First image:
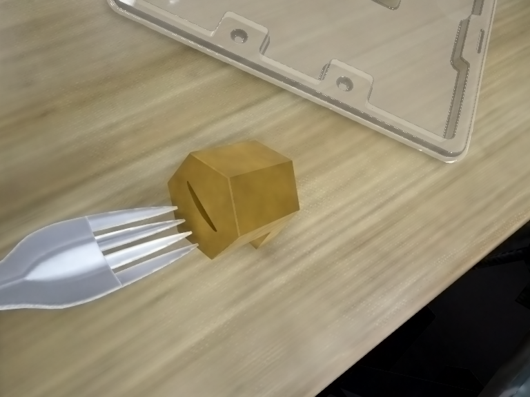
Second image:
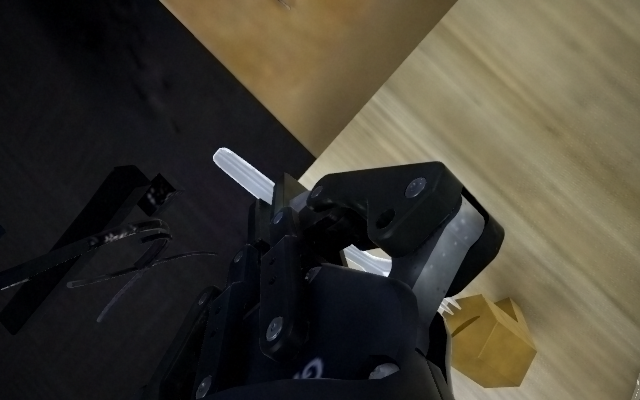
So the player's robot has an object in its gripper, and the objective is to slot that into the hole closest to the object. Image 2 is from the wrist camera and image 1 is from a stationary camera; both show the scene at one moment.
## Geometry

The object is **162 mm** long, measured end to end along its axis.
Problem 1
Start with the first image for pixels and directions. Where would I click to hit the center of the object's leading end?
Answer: (188, 225)
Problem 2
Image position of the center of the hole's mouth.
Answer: (200, 207)
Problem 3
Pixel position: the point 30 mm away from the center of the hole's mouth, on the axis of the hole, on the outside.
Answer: (130, 230)
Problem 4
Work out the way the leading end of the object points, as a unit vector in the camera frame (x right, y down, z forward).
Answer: [0.61, -0.19, 0.77]
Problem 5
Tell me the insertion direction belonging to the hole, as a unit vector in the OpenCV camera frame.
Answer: [0.64, -0.24, 0.73]
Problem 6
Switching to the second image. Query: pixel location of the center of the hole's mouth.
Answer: (462, 326)
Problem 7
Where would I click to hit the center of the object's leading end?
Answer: (449, 317)
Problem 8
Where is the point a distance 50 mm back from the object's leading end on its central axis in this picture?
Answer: (393, 278)
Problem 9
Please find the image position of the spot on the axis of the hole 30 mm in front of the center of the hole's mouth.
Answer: (428, 301)
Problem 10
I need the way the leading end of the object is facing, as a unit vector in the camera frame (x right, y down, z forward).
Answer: [0.72, 0.53, 0.45]
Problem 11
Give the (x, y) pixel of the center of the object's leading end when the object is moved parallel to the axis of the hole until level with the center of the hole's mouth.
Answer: (453, 320)
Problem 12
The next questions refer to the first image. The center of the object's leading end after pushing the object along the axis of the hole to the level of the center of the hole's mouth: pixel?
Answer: (195, 223)
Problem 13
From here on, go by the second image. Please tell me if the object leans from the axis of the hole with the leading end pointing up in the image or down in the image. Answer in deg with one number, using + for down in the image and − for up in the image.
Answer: -1
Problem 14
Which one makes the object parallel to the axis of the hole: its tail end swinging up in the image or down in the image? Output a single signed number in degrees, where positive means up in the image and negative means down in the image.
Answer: 1
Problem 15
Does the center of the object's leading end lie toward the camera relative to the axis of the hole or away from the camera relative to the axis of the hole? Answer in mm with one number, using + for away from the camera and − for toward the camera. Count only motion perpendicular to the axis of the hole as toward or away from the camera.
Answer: 7.9
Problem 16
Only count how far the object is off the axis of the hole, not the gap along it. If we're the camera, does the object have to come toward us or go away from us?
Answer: toward us
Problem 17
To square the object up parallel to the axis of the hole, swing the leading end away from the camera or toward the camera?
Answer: toward
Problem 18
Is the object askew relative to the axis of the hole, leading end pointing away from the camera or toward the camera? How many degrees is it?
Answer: away, 4 degrees
